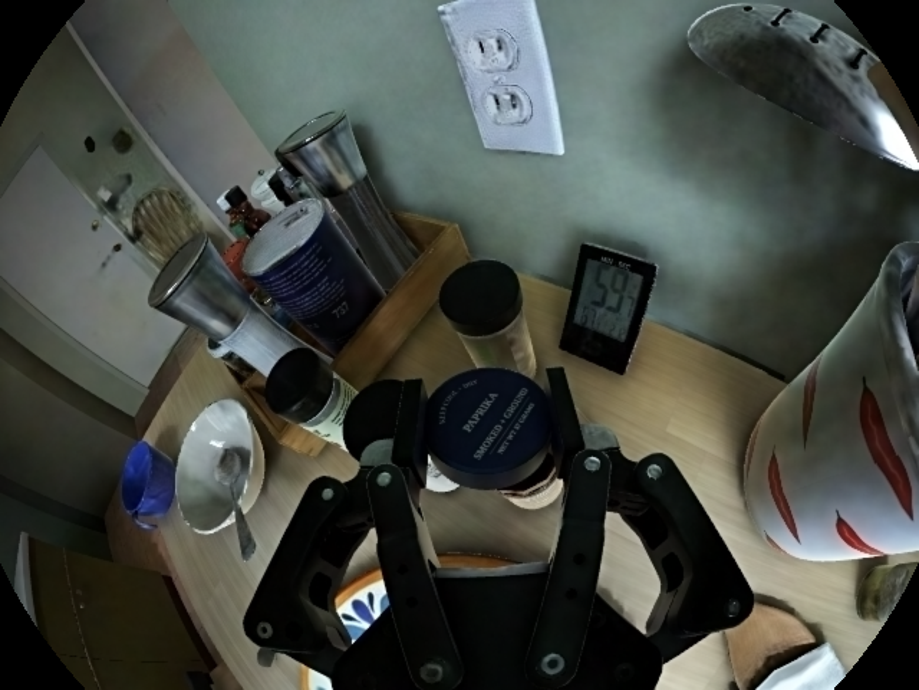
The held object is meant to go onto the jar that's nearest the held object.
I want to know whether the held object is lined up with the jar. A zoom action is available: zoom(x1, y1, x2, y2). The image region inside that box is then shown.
zoom(380, 310, 610, 540)
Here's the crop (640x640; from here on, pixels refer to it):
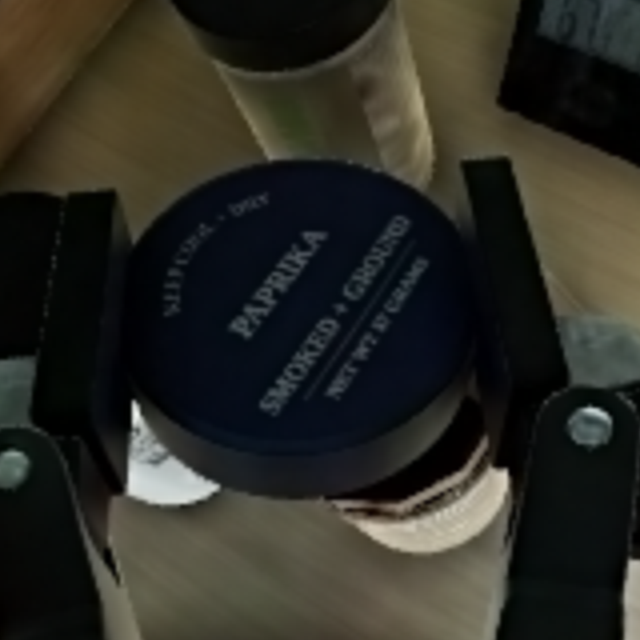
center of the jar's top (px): (373, 374)
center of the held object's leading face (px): (300, 342)
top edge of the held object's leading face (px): (297, 212)
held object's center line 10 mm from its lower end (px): (295, 302)
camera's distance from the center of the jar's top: 16.4 cm
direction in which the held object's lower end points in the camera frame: [0.12, 0.74, 0.66]
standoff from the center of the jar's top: 24 mm
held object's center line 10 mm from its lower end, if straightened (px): (283, 321)
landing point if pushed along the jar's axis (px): (332, 383)

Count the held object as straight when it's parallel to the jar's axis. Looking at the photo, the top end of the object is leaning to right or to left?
right

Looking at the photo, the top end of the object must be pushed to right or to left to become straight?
left

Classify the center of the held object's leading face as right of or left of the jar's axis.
left

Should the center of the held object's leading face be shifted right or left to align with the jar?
right

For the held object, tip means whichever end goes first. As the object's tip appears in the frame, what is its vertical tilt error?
Tip tilted down

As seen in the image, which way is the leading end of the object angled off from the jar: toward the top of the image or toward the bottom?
bottom

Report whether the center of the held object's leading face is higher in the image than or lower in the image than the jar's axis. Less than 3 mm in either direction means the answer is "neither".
neither
